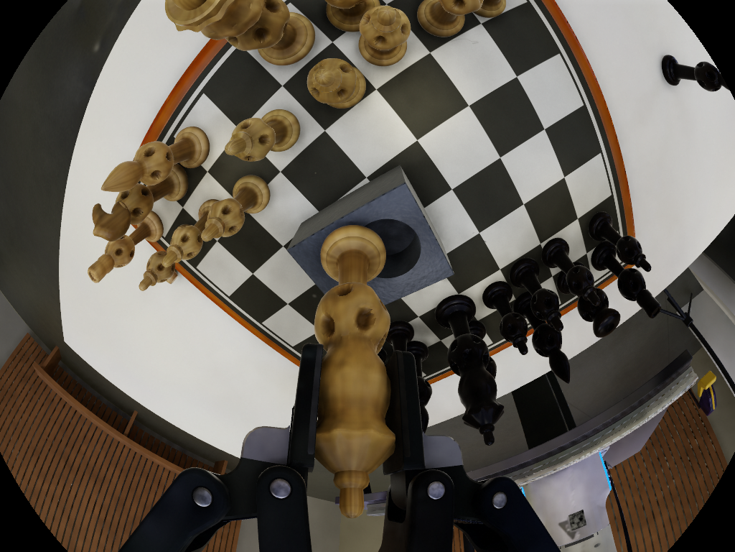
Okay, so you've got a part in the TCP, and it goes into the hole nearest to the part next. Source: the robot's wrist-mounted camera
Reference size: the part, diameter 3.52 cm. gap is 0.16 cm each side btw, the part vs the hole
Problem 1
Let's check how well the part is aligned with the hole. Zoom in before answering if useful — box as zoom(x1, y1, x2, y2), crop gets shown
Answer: zoom(210, 150, 550, 490)
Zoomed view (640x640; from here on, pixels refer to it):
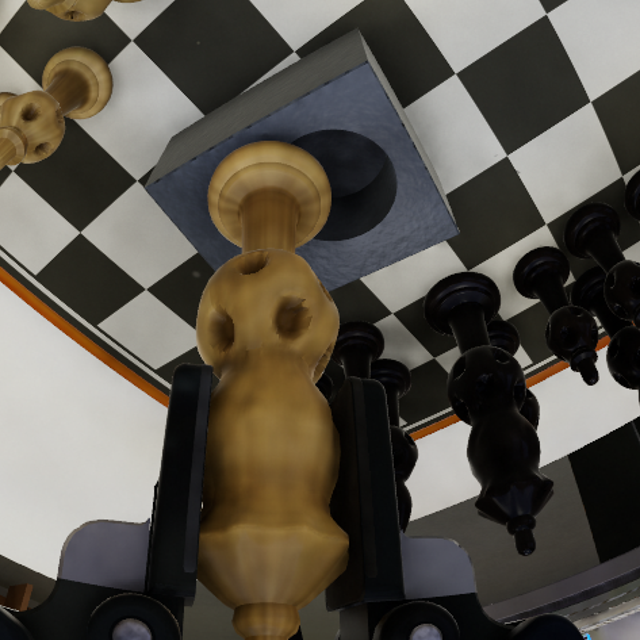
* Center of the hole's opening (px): (332, 188)
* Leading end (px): (269, 193)
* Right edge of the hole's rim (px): (396, 192)
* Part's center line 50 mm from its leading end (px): (270, 314)
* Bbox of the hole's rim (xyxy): [267, 129, 396, 241]
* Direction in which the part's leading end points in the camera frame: [-0.04, -0.58, 0.82]
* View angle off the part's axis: 31 degrees
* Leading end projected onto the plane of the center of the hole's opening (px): (270, 185)
